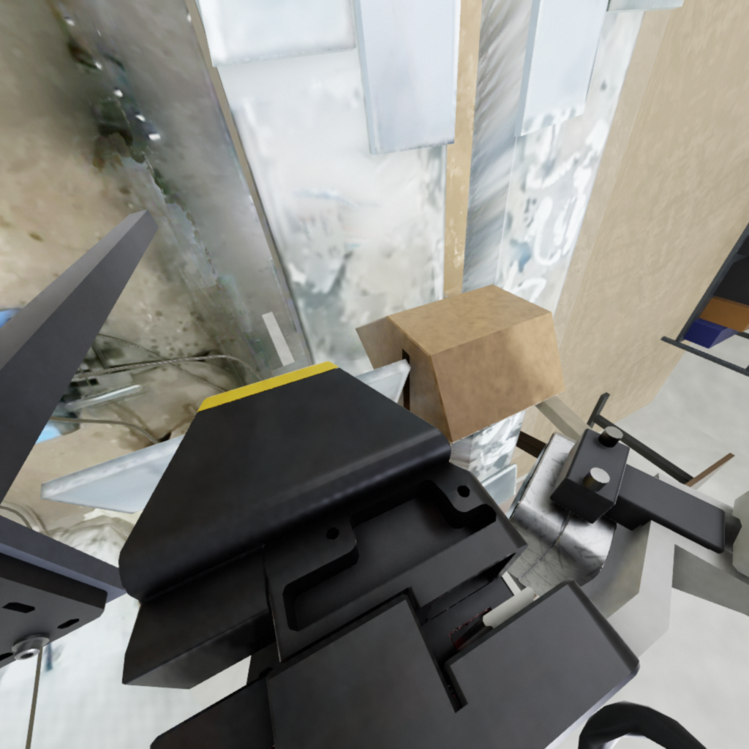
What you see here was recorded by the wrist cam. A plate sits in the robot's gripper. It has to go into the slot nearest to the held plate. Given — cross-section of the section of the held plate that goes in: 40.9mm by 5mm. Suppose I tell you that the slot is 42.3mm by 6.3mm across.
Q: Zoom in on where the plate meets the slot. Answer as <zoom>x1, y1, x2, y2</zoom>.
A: <zoom>50, 220, 500, 670</zoom>
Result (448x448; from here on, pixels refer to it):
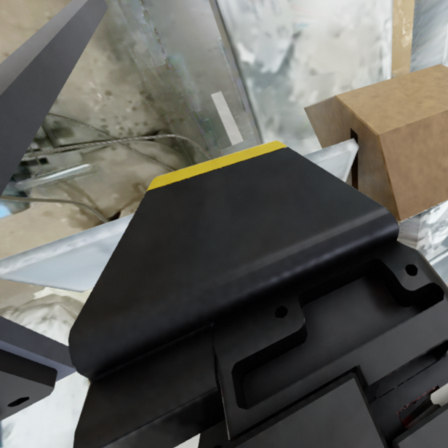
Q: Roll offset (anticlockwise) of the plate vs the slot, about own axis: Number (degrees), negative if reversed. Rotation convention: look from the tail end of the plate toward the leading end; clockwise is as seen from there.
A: -22.0
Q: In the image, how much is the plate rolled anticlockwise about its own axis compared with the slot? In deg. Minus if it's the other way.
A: -22.0
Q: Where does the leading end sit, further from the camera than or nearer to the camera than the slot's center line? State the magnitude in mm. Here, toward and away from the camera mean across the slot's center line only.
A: further, 3 mm
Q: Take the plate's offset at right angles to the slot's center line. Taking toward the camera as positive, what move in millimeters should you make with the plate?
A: 3 mm
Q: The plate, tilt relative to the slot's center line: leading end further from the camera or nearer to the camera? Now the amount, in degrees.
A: further, 0.1°
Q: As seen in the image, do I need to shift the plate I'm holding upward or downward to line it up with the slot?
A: downward
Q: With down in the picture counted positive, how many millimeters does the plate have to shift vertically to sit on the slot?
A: 2 mm
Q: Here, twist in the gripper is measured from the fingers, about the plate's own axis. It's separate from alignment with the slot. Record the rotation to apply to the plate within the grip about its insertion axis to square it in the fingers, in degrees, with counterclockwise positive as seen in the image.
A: +18.1°
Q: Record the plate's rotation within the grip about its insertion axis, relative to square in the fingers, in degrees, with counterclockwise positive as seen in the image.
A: -18.1°
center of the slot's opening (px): (354, 168)
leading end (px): (348, 165)
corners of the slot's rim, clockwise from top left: (350, 127), (357, 135), (358, 203), (352, 195)
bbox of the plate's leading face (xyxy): [340, 137, 359, 187]
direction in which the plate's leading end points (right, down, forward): [0.91, -0.32, 0.28]
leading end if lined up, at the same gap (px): (352, 169)
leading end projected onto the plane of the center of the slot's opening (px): (351, 164)
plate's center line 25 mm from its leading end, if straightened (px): (299, 184)
